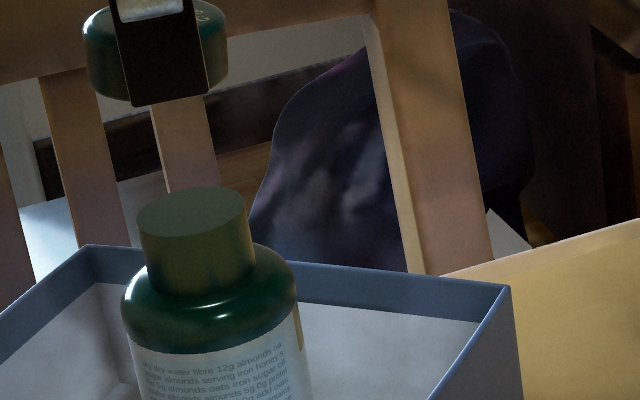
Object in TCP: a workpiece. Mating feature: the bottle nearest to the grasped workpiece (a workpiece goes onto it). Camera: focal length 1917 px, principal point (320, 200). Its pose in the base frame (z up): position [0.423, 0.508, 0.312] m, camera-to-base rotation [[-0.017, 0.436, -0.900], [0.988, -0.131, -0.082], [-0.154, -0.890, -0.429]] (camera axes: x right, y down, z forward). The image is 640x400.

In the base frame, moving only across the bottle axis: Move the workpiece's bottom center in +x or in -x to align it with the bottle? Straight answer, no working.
+x
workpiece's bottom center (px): (158, 77)

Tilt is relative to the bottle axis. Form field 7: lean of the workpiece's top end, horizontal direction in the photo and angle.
Right, 6.2°

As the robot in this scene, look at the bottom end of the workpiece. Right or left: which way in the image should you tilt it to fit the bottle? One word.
right

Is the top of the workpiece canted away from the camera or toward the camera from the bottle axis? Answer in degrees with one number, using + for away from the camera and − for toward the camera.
0.2
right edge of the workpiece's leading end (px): (228, 70)

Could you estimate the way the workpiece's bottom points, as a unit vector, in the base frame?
[0.02, -0.11, -0.99]
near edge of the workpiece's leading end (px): (163, 102)
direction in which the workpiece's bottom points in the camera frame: [0.05, 0.91, 0.42]
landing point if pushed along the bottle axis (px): (181, 187)

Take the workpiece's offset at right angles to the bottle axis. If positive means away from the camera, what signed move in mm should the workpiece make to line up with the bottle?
-17 mm

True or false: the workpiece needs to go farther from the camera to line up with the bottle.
False

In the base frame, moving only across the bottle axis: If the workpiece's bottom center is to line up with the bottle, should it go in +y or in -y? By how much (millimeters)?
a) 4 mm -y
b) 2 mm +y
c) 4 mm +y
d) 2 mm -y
c

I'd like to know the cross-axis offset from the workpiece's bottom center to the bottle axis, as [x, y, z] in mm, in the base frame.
[16.7, 3.9, 0.0]

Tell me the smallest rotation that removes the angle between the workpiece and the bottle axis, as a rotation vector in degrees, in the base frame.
[6, 1, 0]

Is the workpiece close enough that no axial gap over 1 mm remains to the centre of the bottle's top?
no
